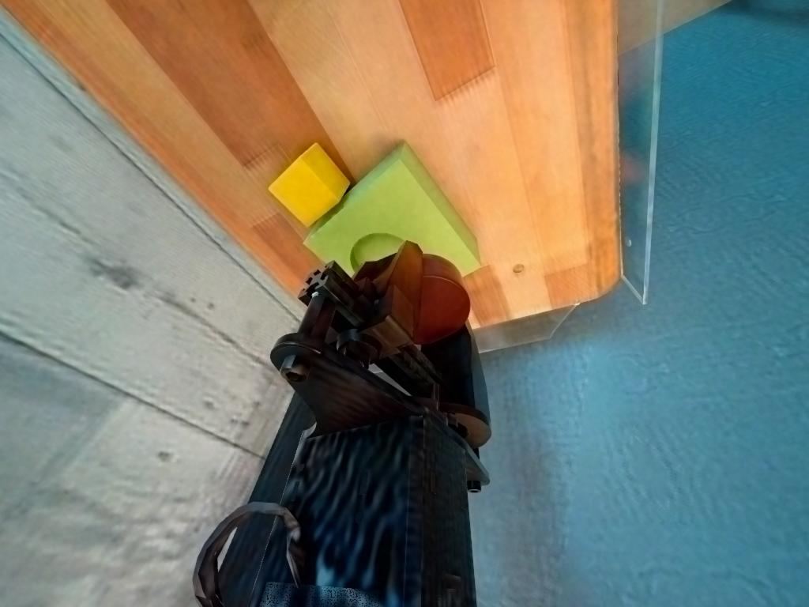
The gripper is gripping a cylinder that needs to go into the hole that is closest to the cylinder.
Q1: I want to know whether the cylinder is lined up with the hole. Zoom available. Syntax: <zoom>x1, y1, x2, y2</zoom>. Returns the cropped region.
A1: <zoom>290, 80, 600, 390</zoom>
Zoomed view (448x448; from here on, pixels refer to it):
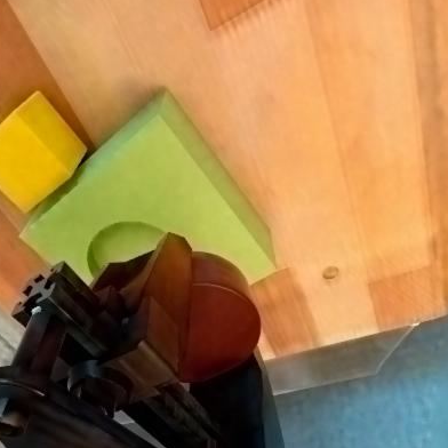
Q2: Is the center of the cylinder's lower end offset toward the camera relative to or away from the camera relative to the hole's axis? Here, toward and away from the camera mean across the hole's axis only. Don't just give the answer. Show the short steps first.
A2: Leading end at (187, 304), hole at (135, 265)
Gap along the axis ≈ 41.3 mm
Pushed straight in, it lands at (193, 236)
Its miss has a component of 38.0 px toward the camera
Scale that way ≈ 2.04 px/mm
Offset = 38.0 / 2.04 = 18.6 mm
Answer: toward
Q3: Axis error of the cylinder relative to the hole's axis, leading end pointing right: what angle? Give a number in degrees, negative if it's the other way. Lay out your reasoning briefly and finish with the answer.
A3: Leading end at (187, 304)
10 mm back along its center line: (190, 324)
If it were straight, that would be at (186, 325)
The difference has a component of 4.2 px right
At about 3.24 px/mm, that's 4.2 / 3.24 = 1.3 mm
Its back end leans asin(1.3 / 10) = 7° that way, so its leading end points left
Answer: -7
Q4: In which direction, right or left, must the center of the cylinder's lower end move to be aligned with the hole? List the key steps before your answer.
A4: Leading end at (187, 304), hole at (135, 265)
Gap along the axis ≈ 41.3 mm
Pushed straight in, it lands at (193, 236)
Its miss has a component of 52.0 px right
Scale that way ≈ 2.42 px/mm
Offset = 52.0 / 2.42 = 21.5 mm
Answer: left
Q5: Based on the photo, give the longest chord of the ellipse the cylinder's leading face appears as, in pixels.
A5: 126
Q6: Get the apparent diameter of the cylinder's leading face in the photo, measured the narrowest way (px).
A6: 99
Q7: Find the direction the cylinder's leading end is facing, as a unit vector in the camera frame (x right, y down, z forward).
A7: [-0.05, -0.65, 0.76]
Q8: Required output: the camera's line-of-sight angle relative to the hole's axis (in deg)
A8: 37
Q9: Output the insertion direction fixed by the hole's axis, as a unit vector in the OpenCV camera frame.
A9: [0.09, -0.68, 0.72]
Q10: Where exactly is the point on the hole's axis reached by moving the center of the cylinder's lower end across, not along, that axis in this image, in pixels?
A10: (118, 332)
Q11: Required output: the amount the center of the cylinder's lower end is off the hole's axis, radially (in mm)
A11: 28.4
